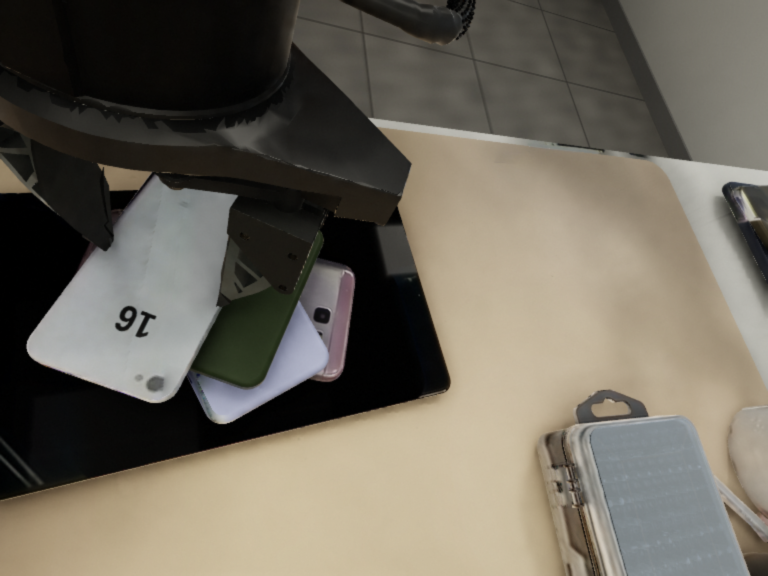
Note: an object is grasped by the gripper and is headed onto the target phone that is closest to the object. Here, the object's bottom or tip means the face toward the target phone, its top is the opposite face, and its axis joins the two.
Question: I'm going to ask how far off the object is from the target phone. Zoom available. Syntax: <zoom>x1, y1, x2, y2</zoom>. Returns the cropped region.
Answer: <zoom>0, 70, 450, 520</zoom>
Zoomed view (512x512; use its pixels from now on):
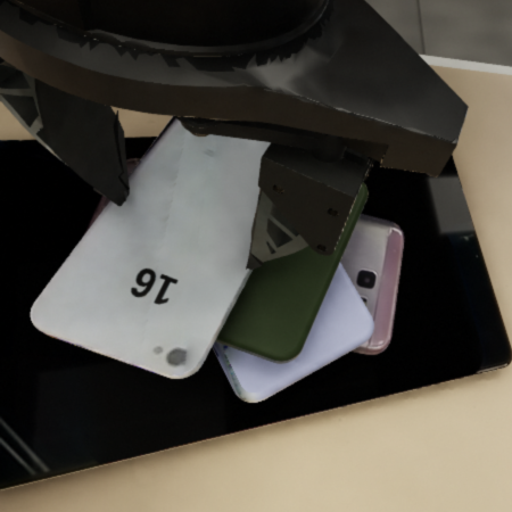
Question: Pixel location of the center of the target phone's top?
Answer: x=268, y=236
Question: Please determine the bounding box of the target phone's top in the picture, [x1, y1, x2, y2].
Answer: [133, 127, 372, 365]
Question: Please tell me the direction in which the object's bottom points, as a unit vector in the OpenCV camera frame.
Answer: [-0.32, 0.37, 0.87]
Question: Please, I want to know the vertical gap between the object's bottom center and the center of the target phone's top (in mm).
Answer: 3.0 mm
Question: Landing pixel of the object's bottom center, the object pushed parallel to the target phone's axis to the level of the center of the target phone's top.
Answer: x=191, y=234
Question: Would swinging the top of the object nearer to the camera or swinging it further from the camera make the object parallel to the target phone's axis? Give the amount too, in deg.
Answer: Further, 1°
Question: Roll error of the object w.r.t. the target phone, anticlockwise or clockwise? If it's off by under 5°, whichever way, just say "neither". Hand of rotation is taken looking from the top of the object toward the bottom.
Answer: neither
